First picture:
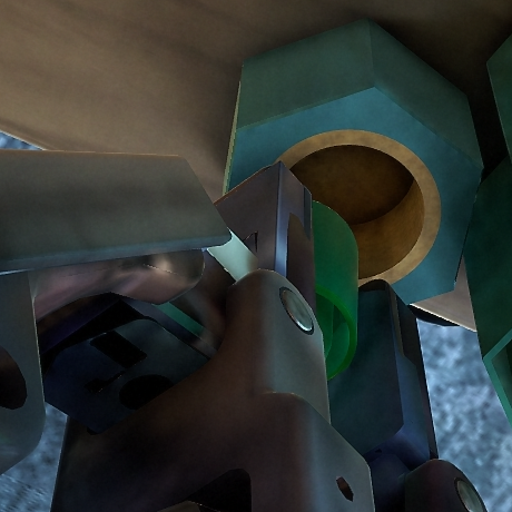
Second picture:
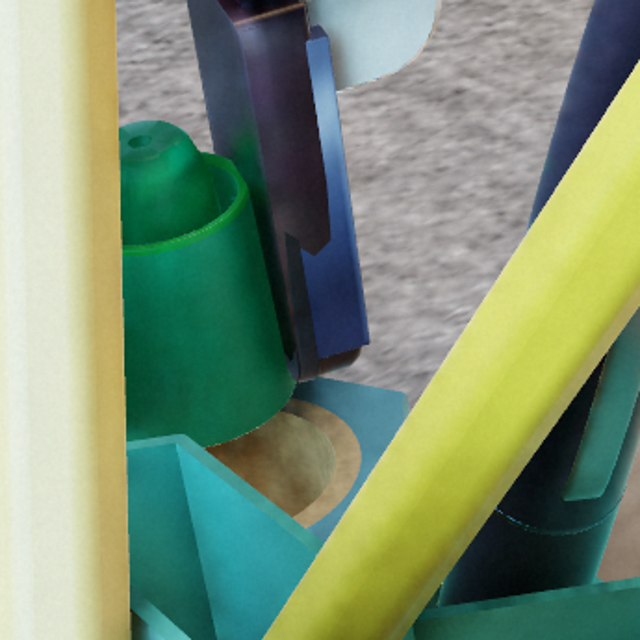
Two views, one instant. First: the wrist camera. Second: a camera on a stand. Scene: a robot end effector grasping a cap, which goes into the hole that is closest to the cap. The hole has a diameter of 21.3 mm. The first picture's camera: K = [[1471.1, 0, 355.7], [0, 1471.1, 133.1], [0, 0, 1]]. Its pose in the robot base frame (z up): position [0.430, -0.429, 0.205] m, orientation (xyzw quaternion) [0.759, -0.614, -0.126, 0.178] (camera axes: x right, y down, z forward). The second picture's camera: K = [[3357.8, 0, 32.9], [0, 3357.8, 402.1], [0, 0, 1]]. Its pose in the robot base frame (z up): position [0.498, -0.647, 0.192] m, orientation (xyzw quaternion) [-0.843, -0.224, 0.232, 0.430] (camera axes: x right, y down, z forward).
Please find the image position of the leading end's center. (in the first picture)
[289, 256]

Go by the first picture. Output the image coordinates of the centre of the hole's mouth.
[348, 214]

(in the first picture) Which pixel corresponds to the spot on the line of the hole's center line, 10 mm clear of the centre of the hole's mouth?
[349, 249]

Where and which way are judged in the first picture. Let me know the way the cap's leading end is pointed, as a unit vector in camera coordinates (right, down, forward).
[-0.04, -0.43, 0.90]

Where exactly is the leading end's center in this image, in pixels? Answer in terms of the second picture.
[194, 393]

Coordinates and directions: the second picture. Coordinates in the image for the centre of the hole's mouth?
[218, 474]

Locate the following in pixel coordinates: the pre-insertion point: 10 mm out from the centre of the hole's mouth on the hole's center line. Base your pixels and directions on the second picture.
[199, 381]

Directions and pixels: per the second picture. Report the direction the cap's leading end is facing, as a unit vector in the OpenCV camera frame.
[0.20, 0.82, 0.53]

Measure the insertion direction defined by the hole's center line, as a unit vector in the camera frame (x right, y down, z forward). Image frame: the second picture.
[0.20, 0.83, 0.52]

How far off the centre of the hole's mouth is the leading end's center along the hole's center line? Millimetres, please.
3.0 mm

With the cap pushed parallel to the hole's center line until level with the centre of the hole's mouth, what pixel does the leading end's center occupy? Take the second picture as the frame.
[199, 419]

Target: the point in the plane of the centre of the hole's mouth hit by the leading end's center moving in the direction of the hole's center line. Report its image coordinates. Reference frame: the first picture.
[289, 246]

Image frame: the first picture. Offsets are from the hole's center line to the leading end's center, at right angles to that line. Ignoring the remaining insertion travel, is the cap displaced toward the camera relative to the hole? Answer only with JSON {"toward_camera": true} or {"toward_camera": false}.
{"toward_camera": false}

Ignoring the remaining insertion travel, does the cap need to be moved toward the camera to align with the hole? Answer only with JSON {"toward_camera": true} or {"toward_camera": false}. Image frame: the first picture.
{"toward_camera": true}

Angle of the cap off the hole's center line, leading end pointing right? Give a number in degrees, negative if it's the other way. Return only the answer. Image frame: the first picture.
-1
